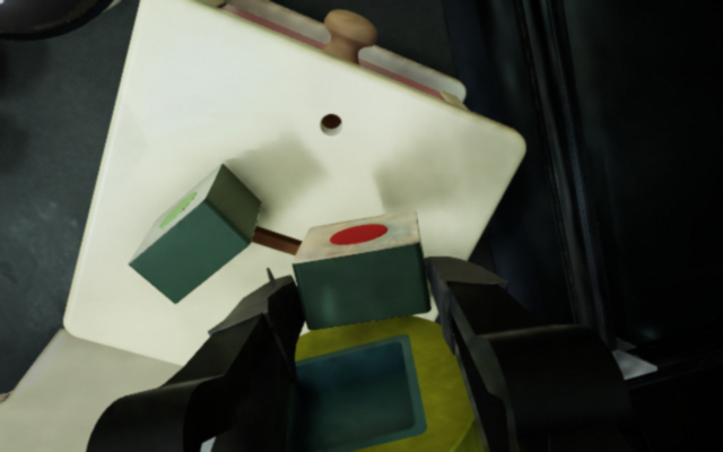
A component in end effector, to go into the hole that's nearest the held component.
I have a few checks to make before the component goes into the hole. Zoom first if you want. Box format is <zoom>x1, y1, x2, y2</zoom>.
<zoom>180, 42, 590, 452</zoom>
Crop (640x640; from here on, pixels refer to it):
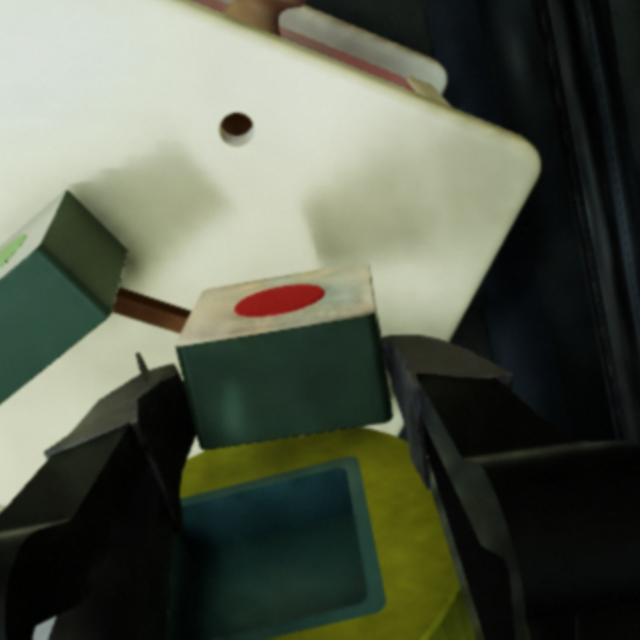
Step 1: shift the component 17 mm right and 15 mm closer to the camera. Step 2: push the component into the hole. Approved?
No. That move goes the wrong way. Swing the component's rear end 6° left and 9° closer to the camera, pivoting on its leading end. Roll it 4° counterclockwise, as seen from its rear end. Move the component 17 mm left and 15 mm closer to the camera. Then push it straight in.
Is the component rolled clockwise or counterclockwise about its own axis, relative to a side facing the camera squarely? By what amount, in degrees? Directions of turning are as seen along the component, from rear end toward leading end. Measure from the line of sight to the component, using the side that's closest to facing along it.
Clockwise, 7°
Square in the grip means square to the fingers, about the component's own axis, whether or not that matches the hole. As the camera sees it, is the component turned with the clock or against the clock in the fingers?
with
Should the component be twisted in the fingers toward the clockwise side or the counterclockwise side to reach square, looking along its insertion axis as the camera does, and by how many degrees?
the counterclockwise side, 2 degrees
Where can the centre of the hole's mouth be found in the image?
(260, 550)
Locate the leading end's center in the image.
(299, 398)
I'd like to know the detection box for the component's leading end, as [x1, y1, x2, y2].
[198, 352, 394, 453]
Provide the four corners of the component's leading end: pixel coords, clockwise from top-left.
(223, 378), (384, 352), (394, 424), (198, 453)
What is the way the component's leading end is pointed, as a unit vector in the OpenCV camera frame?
[0.19, 0.94, 0.27]
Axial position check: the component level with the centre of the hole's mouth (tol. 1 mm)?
No
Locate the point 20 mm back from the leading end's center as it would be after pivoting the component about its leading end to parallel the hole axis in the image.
(273, 315)
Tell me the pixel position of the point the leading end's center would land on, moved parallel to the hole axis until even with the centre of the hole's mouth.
(324, 477)
